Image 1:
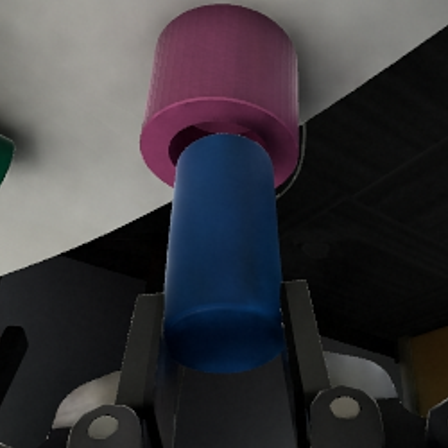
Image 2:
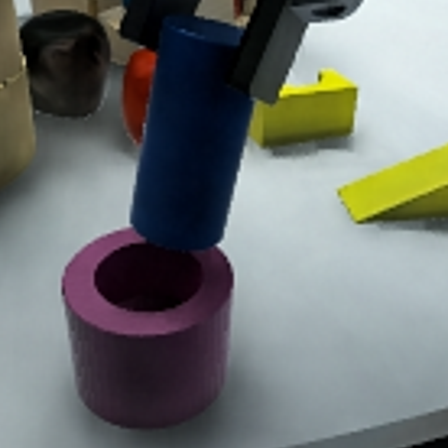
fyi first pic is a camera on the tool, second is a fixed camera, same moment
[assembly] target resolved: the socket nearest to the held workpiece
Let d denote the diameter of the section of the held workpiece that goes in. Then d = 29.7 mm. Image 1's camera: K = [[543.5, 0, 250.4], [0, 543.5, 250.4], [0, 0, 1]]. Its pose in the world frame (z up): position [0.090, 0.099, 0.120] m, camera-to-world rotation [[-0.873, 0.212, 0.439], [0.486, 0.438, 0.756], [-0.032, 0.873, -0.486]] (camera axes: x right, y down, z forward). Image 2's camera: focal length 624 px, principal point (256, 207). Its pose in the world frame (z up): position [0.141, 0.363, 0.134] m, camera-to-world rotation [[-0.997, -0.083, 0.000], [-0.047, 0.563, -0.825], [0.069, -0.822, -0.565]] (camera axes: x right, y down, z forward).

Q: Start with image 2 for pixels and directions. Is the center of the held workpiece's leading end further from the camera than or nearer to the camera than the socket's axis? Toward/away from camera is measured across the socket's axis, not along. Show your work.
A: Image 2: leading end at (176, 227), socket at (149, 274)
Image 1: leading end at (224, 171), socket at (219, 156)
Let g be the gap along the axis, d the offset away from image 2's camera, and s the offset to the right in image 2
s ≈ 8.6 mm
In image 2 it looks 13.9 mm out along the axis: 0.76 g + 0.65 d - 0.02 s = 13.9
In image 1 it looks 4.3 mm out along the axis: 0.78 g - 0.44 d - 0.44 s = 4.3
Solving: g = 13.6 mm, d = 5.7 mm
Answer: Further
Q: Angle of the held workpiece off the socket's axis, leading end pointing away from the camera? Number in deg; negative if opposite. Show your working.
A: If it were straight, the held workpiece would be seen about 54° from end-on
It's seen about 62° from end-on
Its tail end leans 62 - 54 = 8° further from the camera, so its leading end points nearer to the camera
Answer: -8
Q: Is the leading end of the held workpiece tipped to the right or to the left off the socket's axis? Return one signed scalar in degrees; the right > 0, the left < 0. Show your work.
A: Leading end at (176, 227)
50 mm back along its center line: (210, 70)
If it were straight, that would be at (176, 74)
The difference has a component of 35.5 px to the right
At about 3.74 px/mm, that's 35.5 / 3.74 = 9.5 mm
Its tail end leans asin(9.5 / 50) = 11° that way, so its leading end points to the left
Answer: -11
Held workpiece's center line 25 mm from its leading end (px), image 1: (225, 230)
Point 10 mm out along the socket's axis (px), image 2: (148, 249)
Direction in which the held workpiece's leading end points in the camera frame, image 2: [-0.24, 0.87, 0.42]
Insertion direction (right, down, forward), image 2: [-0.07, 0.82, 0.56]
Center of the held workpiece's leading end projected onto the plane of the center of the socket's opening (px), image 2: (176, 261)
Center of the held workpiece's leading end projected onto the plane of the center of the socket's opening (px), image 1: (227, 136)
